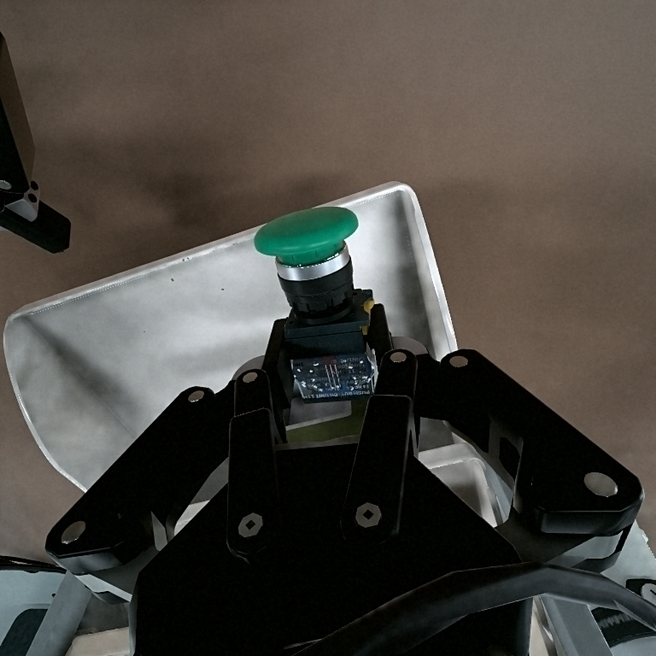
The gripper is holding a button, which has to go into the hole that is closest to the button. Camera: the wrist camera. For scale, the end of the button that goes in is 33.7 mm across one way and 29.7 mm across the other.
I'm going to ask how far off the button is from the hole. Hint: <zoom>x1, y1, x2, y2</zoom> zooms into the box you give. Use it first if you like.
<zoom>180, 180, 540, 540</zoom>
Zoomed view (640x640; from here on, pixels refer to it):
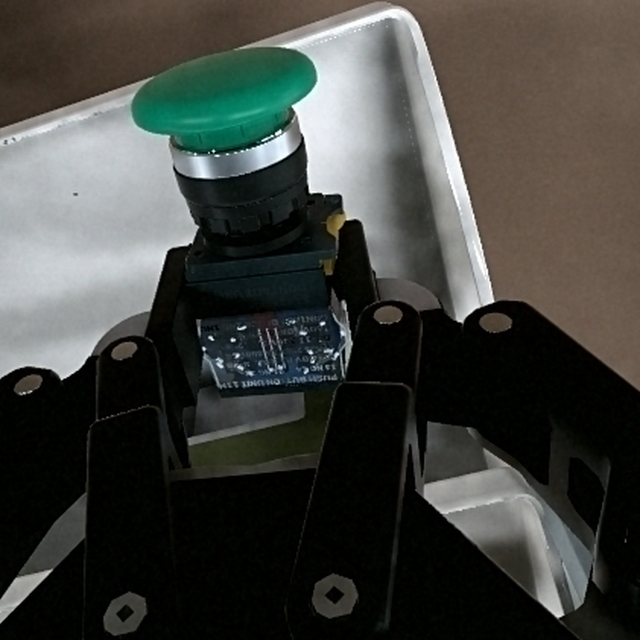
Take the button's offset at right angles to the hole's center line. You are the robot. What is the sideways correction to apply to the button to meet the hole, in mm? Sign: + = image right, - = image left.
-16.9 mm
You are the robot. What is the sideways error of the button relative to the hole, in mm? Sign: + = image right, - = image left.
+16.9 mm
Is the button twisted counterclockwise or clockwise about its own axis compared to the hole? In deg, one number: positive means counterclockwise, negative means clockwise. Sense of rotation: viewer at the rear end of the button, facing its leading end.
-5
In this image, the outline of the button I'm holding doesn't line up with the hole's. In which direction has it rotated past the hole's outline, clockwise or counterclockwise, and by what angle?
Clockwise, 5°.
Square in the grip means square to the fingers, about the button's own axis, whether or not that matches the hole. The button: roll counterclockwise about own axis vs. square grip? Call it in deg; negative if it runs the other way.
-5
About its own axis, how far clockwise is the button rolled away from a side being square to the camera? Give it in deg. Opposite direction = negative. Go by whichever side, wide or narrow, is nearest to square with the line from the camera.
13
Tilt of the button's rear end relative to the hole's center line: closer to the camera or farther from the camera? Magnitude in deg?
1° farther
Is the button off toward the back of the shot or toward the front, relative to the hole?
Toward the front
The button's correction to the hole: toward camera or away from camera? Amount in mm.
Away from camera, 12.1 mm.
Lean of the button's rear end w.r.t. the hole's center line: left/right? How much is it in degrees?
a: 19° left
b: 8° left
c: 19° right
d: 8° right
d
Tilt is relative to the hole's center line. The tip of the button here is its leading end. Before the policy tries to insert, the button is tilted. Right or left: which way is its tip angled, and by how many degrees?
Left, 8 degrees
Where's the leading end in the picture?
[287, 356]
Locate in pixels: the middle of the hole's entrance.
[234, 386]
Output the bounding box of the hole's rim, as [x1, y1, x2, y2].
[173, 335, 293, 441]
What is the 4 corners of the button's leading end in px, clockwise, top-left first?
[237, 328], [346, 317], [346, 389], [221, 399]
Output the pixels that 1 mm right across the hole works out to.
3.4
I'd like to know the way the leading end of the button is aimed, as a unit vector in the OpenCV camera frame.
[0.20, 0.83, 0.51]
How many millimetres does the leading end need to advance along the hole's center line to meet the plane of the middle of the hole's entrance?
11.8 mm
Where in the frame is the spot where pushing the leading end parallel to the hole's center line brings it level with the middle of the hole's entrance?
[300, 385]
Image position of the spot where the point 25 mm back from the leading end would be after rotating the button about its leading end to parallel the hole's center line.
[255, 286]
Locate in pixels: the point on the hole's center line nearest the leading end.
[219, 358]
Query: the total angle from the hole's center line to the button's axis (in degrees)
8
